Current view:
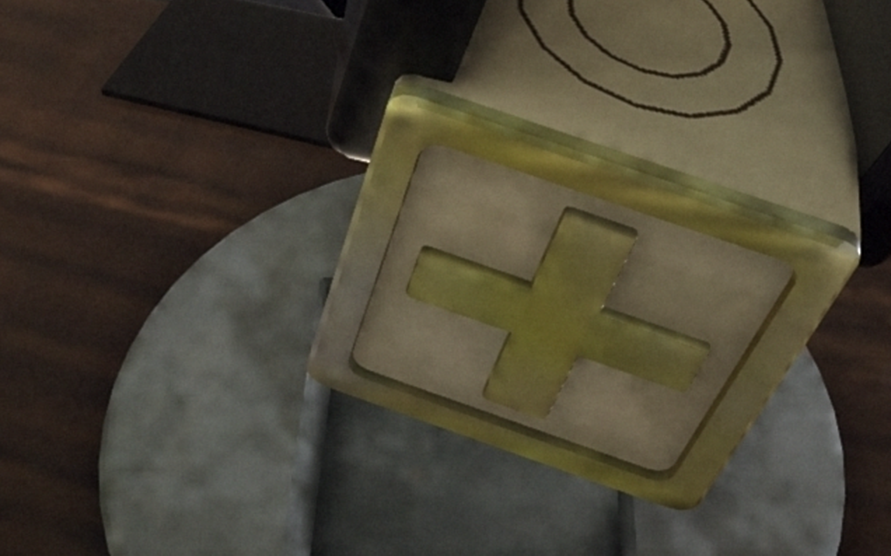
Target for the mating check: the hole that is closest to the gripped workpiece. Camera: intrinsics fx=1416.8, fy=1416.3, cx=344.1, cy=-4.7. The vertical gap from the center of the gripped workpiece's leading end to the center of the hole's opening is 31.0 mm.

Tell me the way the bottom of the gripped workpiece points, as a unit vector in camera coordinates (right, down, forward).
[-0.20, 0.76, 0.62]
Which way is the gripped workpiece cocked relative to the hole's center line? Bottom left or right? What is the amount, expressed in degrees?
left, 15.9°
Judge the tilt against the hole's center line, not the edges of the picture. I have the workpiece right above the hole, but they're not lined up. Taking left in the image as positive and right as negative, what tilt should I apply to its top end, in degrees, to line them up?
15.9°
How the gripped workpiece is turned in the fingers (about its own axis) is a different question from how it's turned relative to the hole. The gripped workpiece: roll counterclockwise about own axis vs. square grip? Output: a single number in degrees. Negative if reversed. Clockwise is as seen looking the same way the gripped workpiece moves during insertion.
-8.3
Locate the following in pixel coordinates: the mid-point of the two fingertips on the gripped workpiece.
[601, 105]
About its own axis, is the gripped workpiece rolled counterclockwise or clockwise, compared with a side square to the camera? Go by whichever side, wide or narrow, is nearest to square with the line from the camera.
counterclockwise
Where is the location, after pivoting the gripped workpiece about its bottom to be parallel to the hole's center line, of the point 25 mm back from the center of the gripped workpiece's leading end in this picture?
[529, 51]
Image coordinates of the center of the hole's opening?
[462, 413]
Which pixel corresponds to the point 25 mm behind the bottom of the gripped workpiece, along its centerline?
[629, 62]
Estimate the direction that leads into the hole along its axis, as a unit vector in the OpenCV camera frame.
[0.07, 0.79, 0.61]
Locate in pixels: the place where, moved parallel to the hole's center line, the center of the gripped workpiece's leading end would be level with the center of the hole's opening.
[524, 511]
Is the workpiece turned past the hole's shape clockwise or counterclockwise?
clockwise
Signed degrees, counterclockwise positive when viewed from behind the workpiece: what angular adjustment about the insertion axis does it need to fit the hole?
+9.3
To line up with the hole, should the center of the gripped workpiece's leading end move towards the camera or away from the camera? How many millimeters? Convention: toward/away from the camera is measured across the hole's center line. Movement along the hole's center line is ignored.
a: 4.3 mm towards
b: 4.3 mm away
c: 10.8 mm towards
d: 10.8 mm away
d
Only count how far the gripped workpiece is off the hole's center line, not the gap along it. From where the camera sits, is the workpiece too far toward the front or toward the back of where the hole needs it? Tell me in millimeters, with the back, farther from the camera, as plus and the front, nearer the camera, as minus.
-10.8 mm
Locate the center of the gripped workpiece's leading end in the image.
[526, 290]
